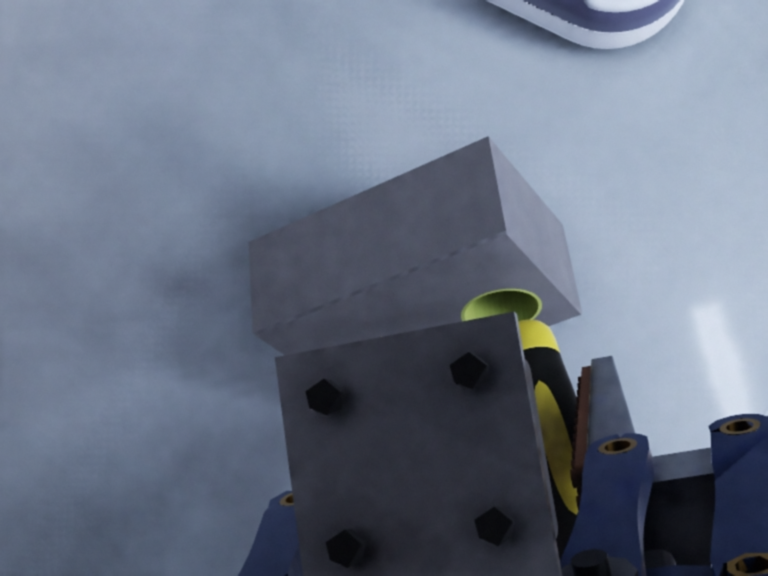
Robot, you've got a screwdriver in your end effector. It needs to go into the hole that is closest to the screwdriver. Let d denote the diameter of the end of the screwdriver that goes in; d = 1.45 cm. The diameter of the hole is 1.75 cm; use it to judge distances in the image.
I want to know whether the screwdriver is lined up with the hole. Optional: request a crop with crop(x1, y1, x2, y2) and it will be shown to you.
crop(240, 100, 660, 520)
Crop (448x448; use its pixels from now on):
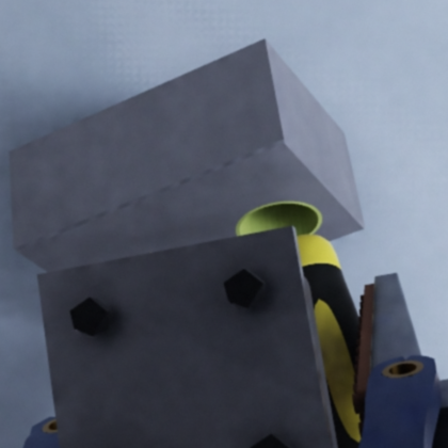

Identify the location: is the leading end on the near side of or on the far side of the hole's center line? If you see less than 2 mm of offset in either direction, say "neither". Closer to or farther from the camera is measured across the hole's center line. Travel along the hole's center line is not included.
near side

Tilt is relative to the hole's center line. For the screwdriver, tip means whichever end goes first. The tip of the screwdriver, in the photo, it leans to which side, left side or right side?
left

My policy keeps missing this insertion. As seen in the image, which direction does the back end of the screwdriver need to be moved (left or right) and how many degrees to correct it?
Left, 4 degrees
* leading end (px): [300, 243]
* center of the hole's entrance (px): [278, 225]
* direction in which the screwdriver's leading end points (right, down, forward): [-0.16, -0.81, 0.56]
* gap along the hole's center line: 9 mm
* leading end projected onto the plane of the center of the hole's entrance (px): [293, 208]
